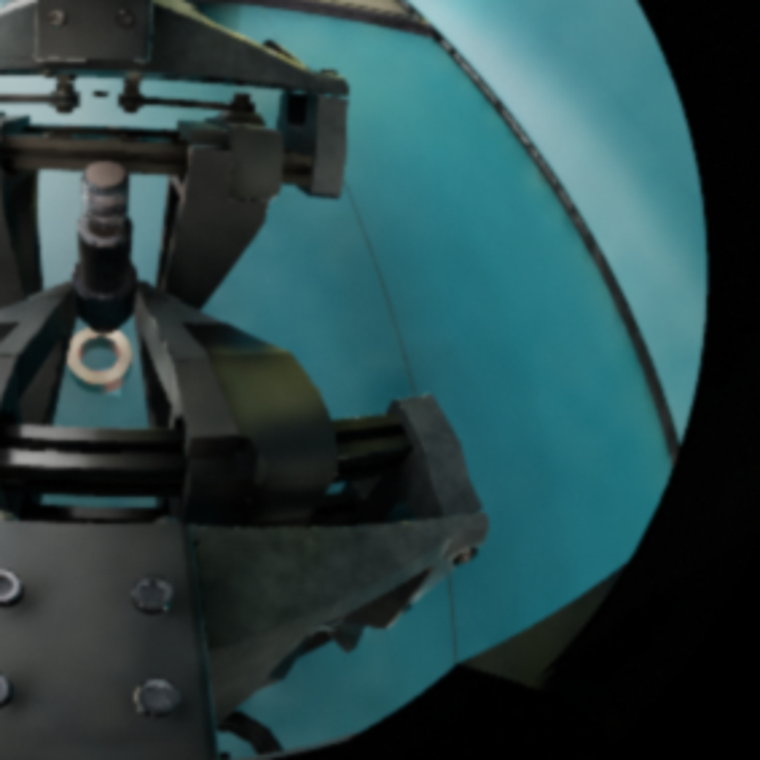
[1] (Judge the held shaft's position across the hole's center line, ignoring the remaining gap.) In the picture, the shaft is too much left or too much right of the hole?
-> Too much right
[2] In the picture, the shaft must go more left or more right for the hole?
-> More left
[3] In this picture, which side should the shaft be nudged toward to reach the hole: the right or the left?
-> It should be nudged toward the left.
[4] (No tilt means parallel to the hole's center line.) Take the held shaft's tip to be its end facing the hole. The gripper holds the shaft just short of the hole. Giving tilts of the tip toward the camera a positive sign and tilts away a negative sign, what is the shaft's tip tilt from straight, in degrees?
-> +2°
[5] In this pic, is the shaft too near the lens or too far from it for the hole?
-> Too far
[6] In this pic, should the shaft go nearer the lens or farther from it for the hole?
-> Nearer
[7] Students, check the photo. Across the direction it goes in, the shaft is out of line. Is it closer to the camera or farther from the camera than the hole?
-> Farther
